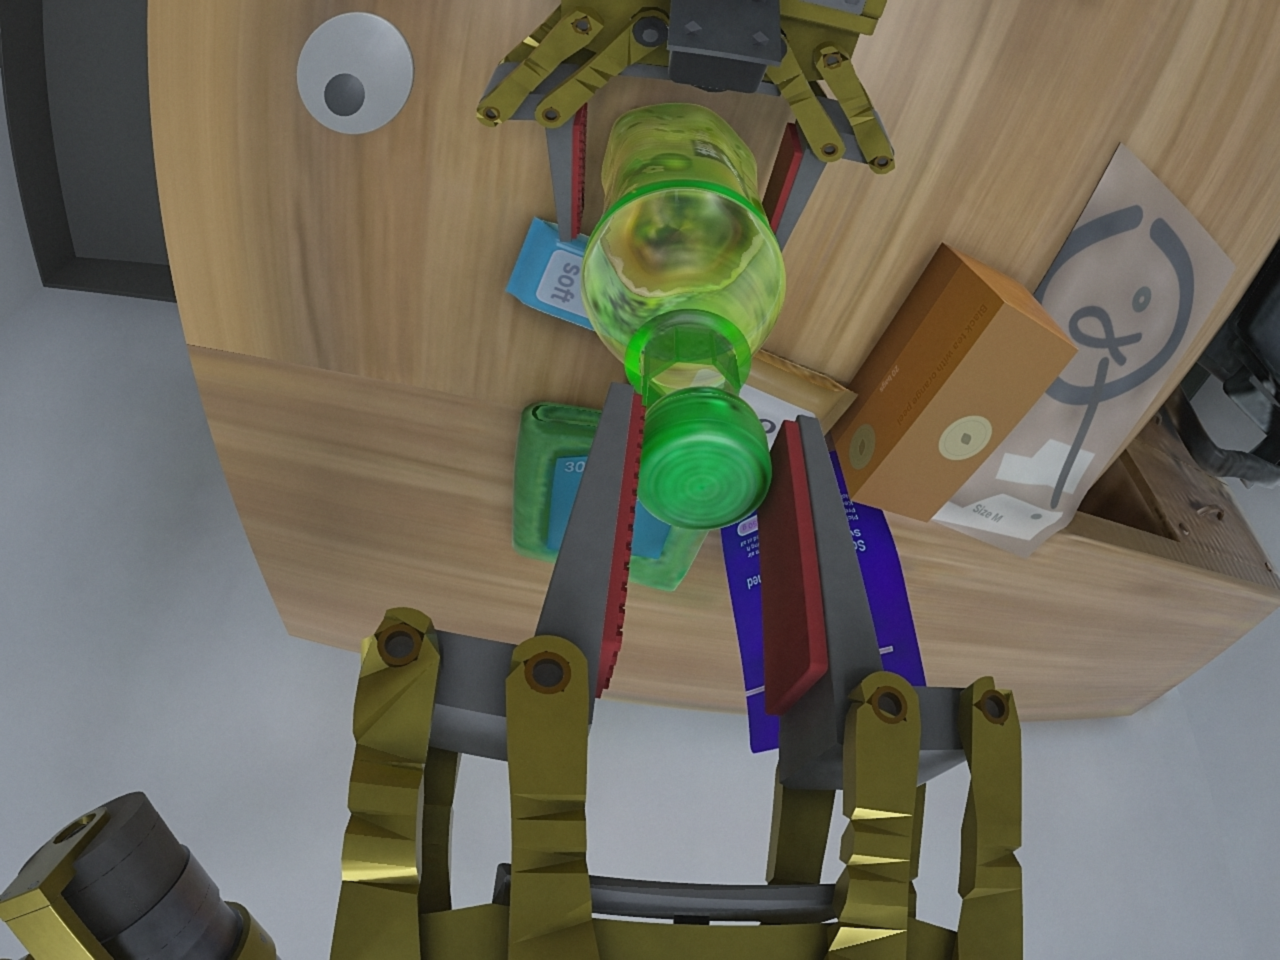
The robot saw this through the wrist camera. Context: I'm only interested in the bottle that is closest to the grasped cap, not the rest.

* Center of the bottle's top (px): [689, 398]
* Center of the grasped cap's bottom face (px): [700, 436]
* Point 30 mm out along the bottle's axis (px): [694, 491]
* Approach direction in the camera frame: [0.03, -0.72, 0.69]
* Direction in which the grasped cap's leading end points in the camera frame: [0.05, -0.67, 0.74]
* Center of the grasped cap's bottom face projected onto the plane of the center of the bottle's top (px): [698, 409]
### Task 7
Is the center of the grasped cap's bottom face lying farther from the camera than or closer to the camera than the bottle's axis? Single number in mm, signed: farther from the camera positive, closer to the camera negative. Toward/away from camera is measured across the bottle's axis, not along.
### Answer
3.7
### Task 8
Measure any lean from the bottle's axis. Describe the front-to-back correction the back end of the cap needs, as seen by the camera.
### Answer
Leaning away from the camera
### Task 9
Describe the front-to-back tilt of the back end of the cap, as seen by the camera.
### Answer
Leaning toward the camera
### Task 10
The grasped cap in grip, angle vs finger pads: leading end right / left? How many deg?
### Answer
0°
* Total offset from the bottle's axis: 4.1 mm
